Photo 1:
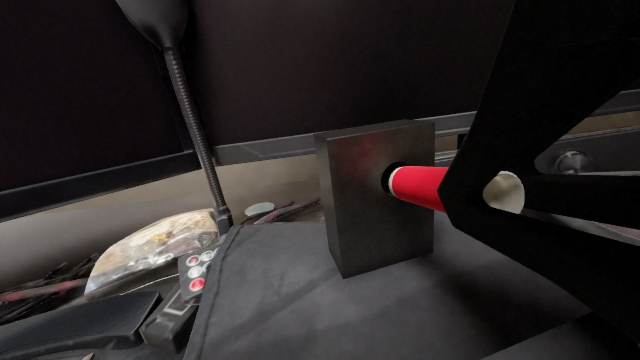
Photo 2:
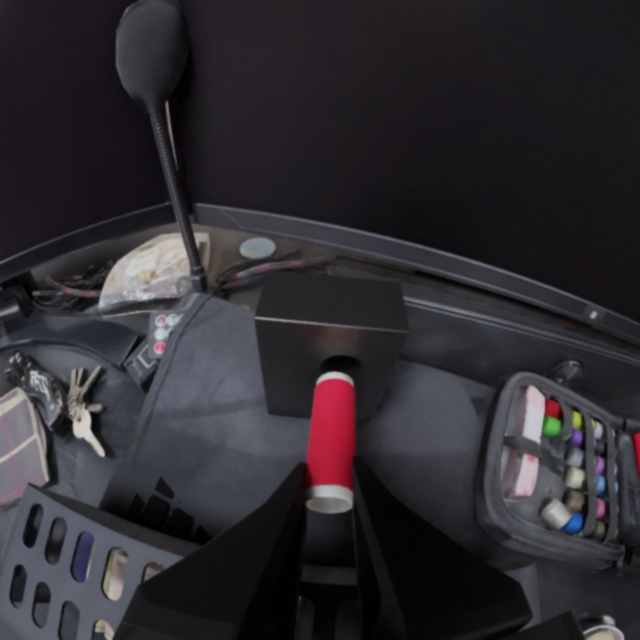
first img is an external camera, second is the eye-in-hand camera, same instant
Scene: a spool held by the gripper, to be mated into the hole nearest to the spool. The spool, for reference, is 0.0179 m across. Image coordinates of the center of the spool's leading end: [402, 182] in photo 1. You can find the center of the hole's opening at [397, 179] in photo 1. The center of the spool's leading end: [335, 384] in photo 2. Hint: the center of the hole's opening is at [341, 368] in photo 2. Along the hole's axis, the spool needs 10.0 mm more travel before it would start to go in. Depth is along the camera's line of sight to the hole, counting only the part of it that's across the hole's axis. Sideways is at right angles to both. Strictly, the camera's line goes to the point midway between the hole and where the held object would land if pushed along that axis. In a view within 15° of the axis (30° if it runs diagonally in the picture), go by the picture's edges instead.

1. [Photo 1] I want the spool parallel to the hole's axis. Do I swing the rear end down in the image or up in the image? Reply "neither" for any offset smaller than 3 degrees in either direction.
down

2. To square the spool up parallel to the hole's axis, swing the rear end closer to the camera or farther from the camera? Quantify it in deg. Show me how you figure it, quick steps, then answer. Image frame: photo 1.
Leading end at [402, 182]
50 mm back along its center line: [482, 195]
If it were straight, that would be at [485, 223]
The difference has a component of 13.6 px closer to the camera
At about 2.18 px/mm, that's 13.6 / 2.18 = 6.2 mm
Its rear end leans asin(6.2 / 50) = 7° that way, so its leading end points farther from the camera
=> 7 degrees farther

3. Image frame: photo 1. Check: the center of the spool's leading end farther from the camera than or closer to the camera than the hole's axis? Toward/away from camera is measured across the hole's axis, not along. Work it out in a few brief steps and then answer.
Photo 1: leading end at [402, 182], hole at [397, 179]
Photo 2: leading end at [335, 384], hole at [341, 368]
Let g be the gap along the axis, d the offset away from photo 1's camera, and s the offset downward in photo 1
s ≈ 0.4 mm
In photo 1 it looks 3.2 mm out along the axis: 0.57 g + 0.82 d = 3.2
In photo 2 it looks 7.2 mm out along the axis: 0.82 g + 0.37 d + 0.44 s = 7.2
Solving: g = 9.9 mm, d = -3.0 mm
=> closer

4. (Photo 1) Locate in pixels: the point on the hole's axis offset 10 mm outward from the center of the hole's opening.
[407, 184]

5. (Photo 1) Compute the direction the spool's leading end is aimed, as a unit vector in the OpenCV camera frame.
[-0.19, -0.08, 0.98]

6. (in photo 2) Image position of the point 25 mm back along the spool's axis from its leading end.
[332, 429]

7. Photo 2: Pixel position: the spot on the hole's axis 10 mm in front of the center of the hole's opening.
[341, 386]

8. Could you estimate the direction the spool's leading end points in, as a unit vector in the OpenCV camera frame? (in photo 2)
[0.07, -0.57, 0.82]

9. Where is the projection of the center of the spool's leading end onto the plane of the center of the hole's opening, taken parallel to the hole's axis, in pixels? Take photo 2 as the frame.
[335, 366]

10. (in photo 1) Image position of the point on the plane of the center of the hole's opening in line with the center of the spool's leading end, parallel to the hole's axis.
[393, 177]
